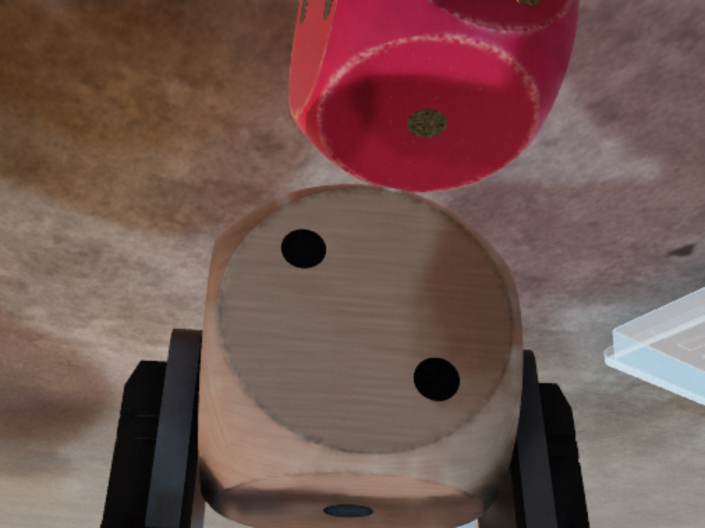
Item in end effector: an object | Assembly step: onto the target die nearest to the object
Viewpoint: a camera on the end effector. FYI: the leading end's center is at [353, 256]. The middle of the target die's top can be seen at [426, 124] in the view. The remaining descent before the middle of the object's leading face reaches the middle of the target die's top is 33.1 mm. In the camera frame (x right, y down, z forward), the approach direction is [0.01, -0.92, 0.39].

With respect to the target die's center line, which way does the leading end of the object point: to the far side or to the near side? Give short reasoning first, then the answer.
Leading end at [353, 256]
30 mm back along its center line: [350, 402]
If it were straight, that would be at [351, 400]
The difference has a component of 1.9 px to the far side
At about 2.23 px/mm, that's 1.9 / 2.23 = 0.9 mm
Its rear end leans asin(0.9 / 30) = 2° that way, so its leading end points to the near side
=> Near side
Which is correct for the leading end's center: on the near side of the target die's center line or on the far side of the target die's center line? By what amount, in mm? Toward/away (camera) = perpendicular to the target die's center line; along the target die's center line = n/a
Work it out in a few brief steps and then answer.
Leading end at [353, 256], target die at [426, 124]
Gap along the axis ≈ 33.1 mm
Pushed straight on, it lands at [355, 121]
Its miss has a component of 4.8 px to the near side
Scale that way ≈ 3.39 px/mm
Offset = 4.8 / 3.39 = 1.4 mm
=> Near side, 1.4 mm
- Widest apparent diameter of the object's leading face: 255 px
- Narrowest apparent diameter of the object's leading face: 137 px
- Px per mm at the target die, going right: 4.8
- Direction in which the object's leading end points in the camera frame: [0.01, -0.93, 0.37]
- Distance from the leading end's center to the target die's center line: 14.7 mm
